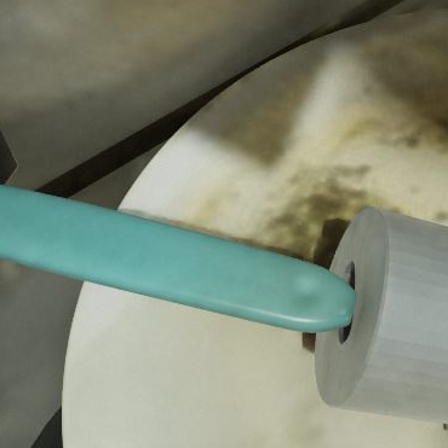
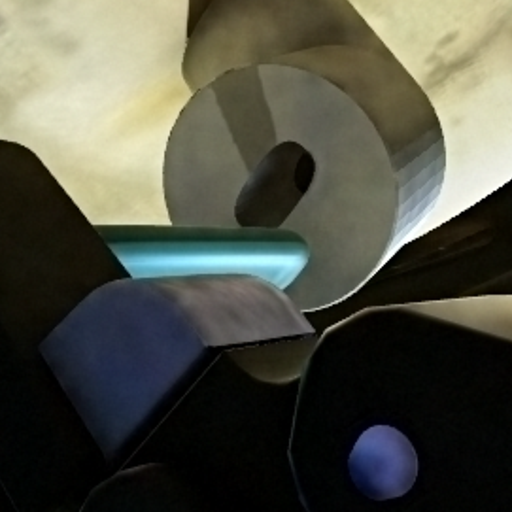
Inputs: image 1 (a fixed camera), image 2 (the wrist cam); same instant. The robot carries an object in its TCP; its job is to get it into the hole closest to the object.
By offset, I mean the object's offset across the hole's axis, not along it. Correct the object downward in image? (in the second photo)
No
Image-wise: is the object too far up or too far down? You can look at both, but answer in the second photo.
Too far down
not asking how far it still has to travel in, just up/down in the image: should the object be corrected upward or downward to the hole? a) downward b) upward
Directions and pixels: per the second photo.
b
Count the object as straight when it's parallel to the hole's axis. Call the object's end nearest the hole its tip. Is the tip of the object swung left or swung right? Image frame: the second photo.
It's swung right.
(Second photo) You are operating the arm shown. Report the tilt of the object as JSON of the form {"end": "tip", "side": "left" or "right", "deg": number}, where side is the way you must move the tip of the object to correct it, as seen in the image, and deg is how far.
{"end": "tip", "side": "left", "deg": 4}
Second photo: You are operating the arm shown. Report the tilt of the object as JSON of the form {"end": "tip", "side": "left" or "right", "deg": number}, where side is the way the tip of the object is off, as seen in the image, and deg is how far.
{"end": "tip", "side": "right", "deg": 4}
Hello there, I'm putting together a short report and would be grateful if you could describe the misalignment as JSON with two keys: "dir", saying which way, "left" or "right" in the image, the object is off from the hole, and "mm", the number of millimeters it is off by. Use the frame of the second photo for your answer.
{"dir": "right", "mm": 4.8}
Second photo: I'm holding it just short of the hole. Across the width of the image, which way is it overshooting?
To the right.
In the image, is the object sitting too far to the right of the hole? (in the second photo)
Yes
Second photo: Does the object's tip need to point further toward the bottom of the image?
No
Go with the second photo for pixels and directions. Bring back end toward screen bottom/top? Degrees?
Toward screen bottom, 15°
